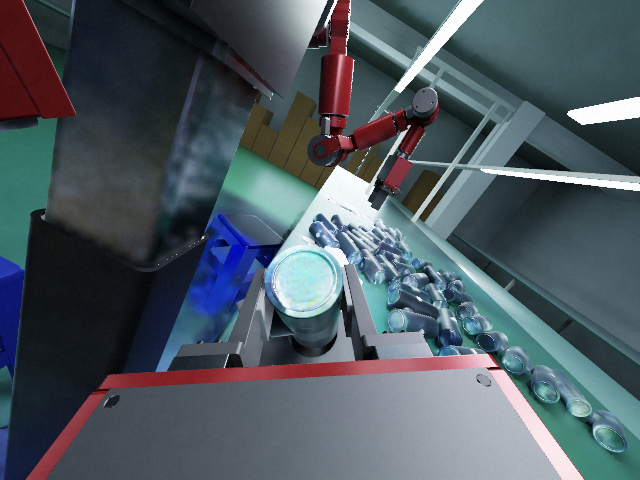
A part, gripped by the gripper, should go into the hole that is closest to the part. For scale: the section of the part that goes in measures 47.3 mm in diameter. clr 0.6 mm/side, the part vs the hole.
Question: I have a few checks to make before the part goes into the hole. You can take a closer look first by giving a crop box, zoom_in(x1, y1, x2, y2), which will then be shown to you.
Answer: zoom_in(250, 220, 430, 400)
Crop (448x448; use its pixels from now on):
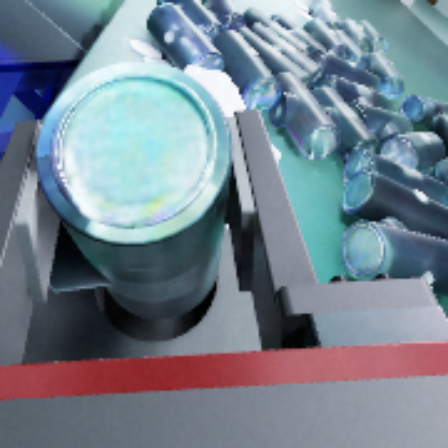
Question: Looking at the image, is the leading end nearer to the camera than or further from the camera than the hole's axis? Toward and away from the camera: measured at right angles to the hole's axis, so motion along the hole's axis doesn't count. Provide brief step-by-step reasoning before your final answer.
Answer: Leading end at (159, 254), hole at (155, 274)
Gap along the axis ≈ 3.1 mm
Pushed straight in, it lands at (160, 257)
Its miss has a component of 14.8 px further from the camera
Scale that way ≈ 2.57 px/mm
Offset = 14.8 / 2.57 = 5.8 mm
=> further
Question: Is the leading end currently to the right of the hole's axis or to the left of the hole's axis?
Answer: right
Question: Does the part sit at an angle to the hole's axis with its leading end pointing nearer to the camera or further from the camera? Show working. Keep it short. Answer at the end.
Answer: If it were straight, the part would be seen about 17° from end-on
It's seen about 14° from end-on
Its tail end leans 17 - 14 = 3° nearer to the camera, so its leading end points further from the camera
=> further
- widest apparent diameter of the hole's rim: 129 px
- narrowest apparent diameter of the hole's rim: 123 px
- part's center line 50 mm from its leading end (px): (150, 217)
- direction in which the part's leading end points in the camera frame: [0.04, 0.53, 0.85]
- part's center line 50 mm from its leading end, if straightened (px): (148, 208)
